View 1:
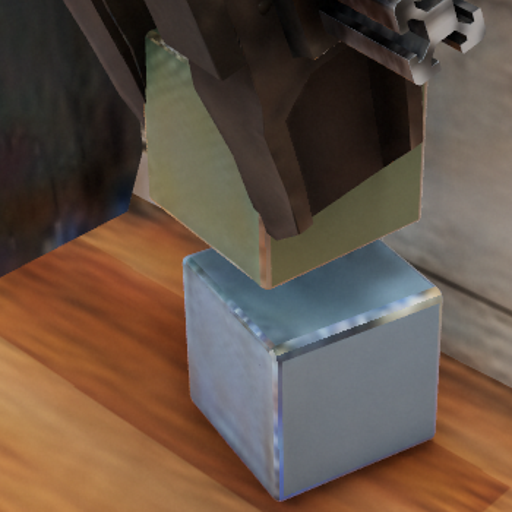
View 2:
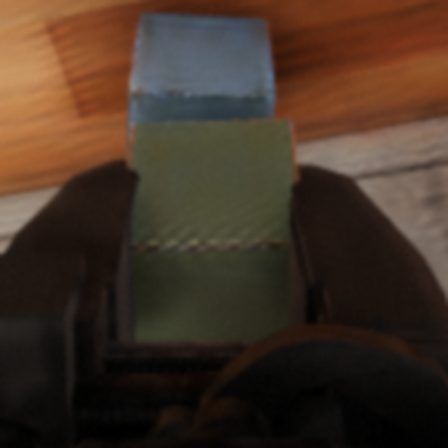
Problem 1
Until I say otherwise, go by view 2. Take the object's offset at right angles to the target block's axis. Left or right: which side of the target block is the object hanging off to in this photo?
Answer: right
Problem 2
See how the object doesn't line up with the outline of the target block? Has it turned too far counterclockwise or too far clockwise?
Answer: counterclockwise
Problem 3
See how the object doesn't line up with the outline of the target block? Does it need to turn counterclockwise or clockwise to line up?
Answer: clockwise
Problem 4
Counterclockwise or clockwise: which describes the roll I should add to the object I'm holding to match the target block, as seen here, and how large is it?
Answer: Clockwise, 7°.
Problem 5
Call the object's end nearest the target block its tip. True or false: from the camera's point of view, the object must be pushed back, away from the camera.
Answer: True
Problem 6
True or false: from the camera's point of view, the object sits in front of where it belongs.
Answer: True
